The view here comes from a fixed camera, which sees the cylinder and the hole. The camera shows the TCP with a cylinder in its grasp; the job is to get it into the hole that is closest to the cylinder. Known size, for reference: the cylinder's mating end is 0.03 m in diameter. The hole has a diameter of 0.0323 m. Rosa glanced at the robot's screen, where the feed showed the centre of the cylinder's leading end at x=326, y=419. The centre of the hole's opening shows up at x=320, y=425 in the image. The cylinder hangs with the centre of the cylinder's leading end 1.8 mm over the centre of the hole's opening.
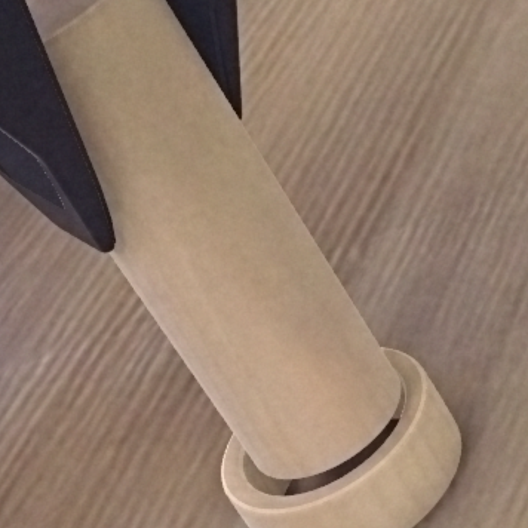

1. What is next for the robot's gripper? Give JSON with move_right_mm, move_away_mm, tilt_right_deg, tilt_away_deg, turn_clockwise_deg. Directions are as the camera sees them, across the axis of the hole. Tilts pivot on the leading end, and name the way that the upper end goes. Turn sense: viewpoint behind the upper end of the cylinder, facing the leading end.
{"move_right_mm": -1.5, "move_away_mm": 2.0, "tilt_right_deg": 0, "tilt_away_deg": -1, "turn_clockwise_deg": 0}
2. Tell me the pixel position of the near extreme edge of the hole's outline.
x=349, y=470
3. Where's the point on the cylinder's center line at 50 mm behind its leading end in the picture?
x=185, y=204
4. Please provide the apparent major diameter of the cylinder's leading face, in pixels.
168 px
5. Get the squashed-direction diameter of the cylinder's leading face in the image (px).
88 px
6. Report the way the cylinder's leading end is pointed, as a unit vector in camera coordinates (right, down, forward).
[0.47, 0.72, 0.51]
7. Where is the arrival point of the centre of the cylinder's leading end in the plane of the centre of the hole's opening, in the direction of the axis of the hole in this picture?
x=330, y=426
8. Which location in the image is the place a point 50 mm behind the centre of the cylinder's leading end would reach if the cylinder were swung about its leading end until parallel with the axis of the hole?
x=186, y=206
